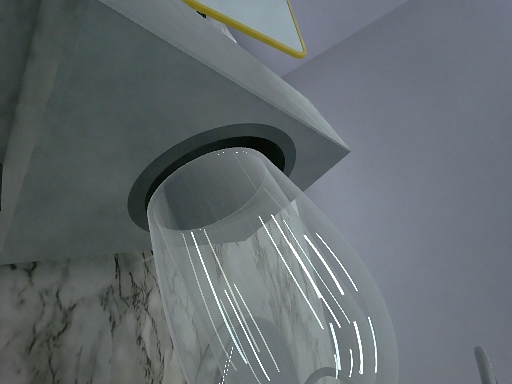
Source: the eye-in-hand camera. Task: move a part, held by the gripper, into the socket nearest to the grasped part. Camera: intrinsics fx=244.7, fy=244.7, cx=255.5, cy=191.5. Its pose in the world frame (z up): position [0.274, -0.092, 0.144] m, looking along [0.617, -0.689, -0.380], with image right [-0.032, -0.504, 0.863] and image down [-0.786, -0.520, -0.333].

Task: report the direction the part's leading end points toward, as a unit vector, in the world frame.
[0.88, 0.34, -0.34]

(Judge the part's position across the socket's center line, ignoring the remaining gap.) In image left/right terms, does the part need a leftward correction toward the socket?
No

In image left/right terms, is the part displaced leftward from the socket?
Yes

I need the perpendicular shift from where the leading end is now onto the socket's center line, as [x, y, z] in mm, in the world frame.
[2.5, -6.1, 1.2]

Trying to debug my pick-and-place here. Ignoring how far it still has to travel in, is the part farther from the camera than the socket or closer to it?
Closer

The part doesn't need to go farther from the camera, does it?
Yes, it does.

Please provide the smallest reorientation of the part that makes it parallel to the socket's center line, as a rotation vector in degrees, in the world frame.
[1, -4, -2]

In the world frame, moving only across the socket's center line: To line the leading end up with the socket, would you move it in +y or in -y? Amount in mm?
6 mm -y

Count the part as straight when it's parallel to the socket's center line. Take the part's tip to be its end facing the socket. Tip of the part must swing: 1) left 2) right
2

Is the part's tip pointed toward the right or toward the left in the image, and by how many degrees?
Toward the left, 4°

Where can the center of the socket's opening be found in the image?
[221, 191]

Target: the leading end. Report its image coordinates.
[214, 195]

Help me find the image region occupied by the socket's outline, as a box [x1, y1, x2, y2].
[144, 136, 284, 229]

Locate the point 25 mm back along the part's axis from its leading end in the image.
[238, 240]

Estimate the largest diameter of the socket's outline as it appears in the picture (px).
149

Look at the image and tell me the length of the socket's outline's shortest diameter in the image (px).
78

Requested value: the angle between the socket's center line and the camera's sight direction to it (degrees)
60

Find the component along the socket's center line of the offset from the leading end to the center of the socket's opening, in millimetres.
4

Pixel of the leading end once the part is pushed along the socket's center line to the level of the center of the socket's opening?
[211, 189]

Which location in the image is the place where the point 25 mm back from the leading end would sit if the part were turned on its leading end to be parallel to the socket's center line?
[235, 242]
